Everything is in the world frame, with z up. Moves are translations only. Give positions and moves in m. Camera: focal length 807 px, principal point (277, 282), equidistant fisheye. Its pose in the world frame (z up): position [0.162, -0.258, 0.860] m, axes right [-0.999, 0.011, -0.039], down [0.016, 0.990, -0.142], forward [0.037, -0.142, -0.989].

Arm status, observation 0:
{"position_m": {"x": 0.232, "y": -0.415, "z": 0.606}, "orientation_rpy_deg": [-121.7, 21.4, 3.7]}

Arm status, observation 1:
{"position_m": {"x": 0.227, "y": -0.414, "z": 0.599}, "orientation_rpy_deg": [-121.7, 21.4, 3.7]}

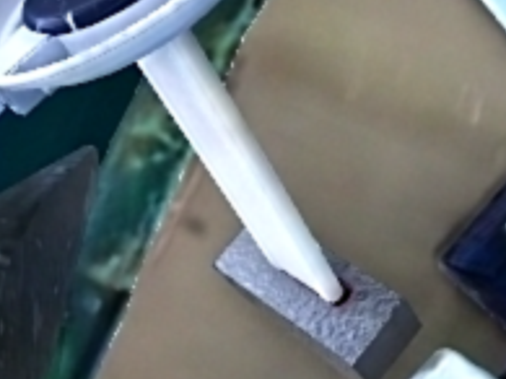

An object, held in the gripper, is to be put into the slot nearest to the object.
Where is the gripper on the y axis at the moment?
-0.414 m
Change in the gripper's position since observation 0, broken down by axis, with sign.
{"x": -0.005, "y": 0.001, "z": -0.007}
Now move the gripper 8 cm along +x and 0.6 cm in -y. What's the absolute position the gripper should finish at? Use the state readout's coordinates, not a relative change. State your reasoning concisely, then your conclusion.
Now at {"x": 0.227, "y": -0.414, "z": 0.599}
Move by {"x": 0.080, "y": -0.006, "z": 0.000}
x: 0.227 + 0.080 = 0.307
y: -0.414 - 0.006 = -0.420
z: 0.599 + 0.000 = 0.599
=> {"x": 0.307, "y": -0.420, "z": 0.599}
